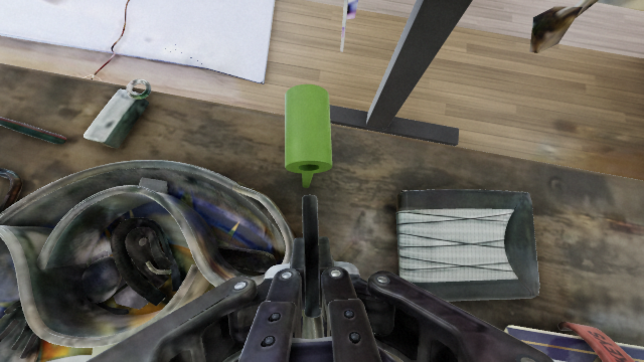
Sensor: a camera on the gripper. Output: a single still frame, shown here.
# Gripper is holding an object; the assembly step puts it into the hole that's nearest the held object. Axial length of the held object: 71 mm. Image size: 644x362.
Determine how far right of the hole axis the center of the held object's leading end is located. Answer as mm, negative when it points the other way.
0.0

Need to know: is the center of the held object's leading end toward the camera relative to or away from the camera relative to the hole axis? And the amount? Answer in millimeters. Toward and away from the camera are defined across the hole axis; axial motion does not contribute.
Can't tell exactly from this view: probably between 6.0 mm toward and 5.0 mm away. A closer look or another angle would help.

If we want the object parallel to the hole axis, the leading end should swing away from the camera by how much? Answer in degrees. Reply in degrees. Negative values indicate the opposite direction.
-2

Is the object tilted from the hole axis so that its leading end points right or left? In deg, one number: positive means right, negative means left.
0
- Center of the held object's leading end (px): [309, 195]
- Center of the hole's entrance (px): [308, 167]
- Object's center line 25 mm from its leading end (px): [310, 234]
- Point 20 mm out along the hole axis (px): [309, 197]
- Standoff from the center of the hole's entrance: 18.6 mm
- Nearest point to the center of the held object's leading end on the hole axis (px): [309, 195]
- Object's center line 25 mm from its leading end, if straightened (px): [310, 234]
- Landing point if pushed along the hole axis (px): [308, 168]
